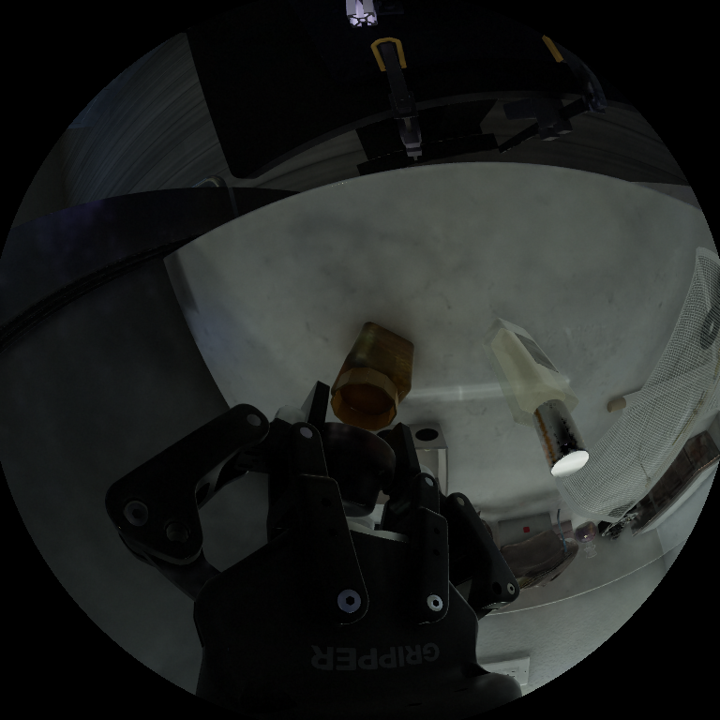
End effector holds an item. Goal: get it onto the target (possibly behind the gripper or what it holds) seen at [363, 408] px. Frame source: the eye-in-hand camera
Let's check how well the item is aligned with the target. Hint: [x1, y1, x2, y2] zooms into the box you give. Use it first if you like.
[230, 350, 420, 540]
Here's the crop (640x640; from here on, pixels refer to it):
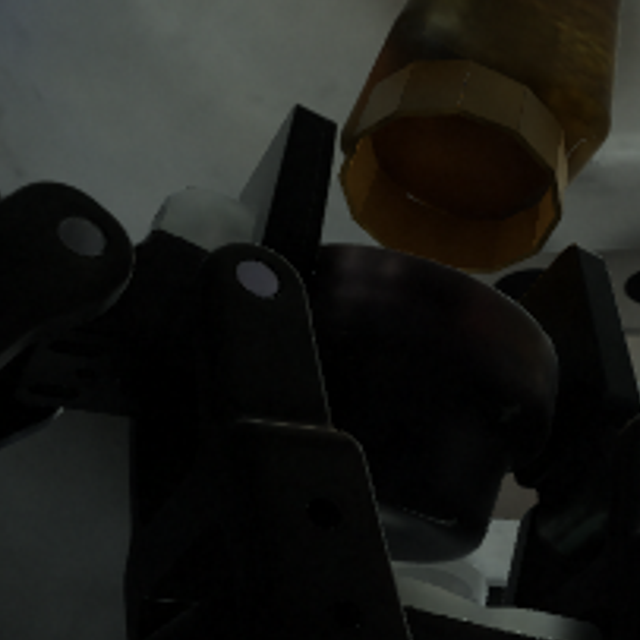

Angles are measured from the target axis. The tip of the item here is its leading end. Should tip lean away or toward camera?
away

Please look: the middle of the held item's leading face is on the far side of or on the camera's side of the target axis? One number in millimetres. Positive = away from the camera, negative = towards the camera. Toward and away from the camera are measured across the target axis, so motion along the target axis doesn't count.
0.2

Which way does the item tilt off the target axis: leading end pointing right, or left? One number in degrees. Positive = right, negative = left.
0.5

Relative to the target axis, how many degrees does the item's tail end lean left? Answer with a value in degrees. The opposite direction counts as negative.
0.5

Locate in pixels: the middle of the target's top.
[449, 197]

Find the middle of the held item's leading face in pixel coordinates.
[405, 330]

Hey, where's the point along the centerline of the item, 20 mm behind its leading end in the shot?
[369, 450]

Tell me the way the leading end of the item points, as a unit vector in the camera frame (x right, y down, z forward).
[0.22, -0.61, 0.76]

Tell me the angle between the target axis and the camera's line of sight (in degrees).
44.1°

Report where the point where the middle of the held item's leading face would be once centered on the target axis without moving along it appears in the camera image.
[412, 331]

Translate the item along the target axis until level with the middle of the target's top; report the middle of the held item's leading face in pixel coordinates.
[443, 196]
